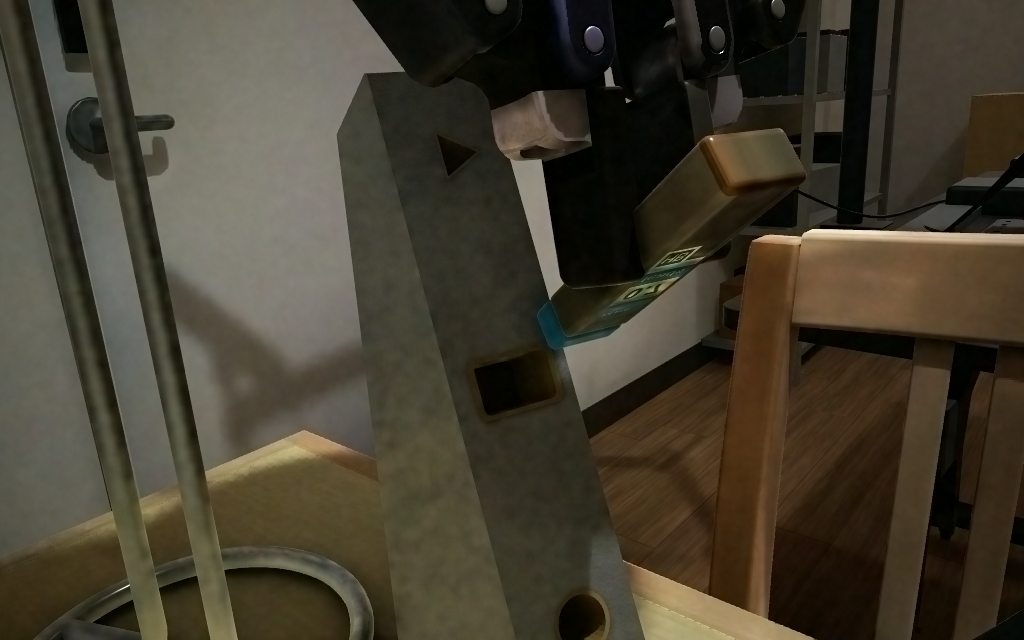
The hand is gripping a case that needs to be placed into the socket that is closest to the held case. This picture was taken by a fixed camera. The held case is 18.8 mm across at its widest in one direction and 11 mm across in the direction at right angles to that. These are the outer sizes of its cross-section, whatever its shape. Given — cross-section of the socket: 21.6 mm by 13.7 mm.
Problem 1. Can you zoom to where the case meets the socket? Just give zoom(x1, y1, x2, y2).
zoom(460, 120, 830, 490)
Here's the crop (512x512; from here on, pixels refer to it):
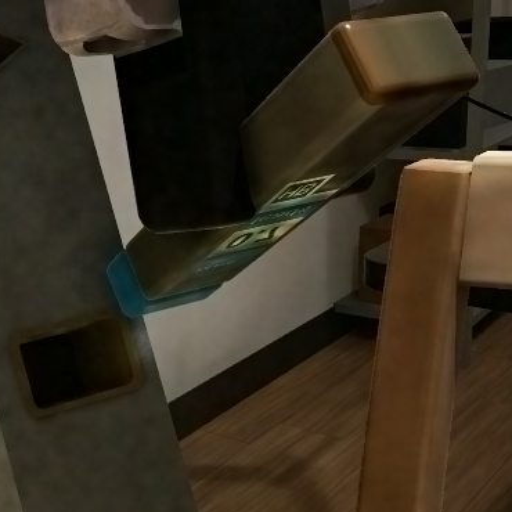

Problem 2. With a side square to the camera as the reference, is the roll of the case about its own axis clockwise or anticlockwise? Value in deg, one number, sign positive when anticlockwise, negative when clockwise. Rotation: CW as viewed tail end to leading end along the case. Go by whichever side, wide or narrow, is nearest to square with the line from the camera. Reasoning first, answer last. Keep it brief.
Across its leading end, its midline runs from [144, 258] to [165, 311]
Square to the camera, that would run from [135, 262] to [174, 306]
So it's rolled about 24° clockwise
Answer: -24

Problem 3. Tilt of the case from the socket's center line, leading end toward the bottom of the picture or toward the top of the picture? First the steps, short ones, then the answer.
Leading end at [154, 284]
50 mm back along its center line: [306, 147]
If it were straight, that would be at [329, 214]
The difference has a component of 71.3 px toward the top of the picture
At about 7.17 px/mm, that's 71.3 / 7.17 = 9.9 mm
Its tail end leans asin(9.9 / 50) = 11° that way, so its leading end points toward the bottom of the picture
Answer: down

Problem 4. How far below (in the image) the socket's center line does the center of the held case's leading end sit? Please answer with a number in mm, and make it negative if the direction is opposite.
-8.6

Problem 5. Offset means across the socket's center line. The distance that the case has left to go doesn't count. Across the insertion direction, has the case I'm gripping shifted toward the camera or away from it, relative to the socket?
It has shifted away from the camera.

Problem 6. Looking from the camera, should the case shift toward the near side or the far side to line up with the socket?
Near side
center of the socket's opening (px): [77, 361]
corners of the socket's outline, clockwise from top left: [17, 339], [116, 314], [135, 382], [36, 411]
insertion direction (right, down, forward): [-0.41, 0.20, 0.89]
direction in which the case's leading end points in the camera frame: [-0.35, 0.39, 0.85]
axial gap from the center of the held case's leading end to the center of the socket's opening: 15.0 mm
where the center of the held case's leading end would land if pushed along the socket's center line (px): [117, 299]
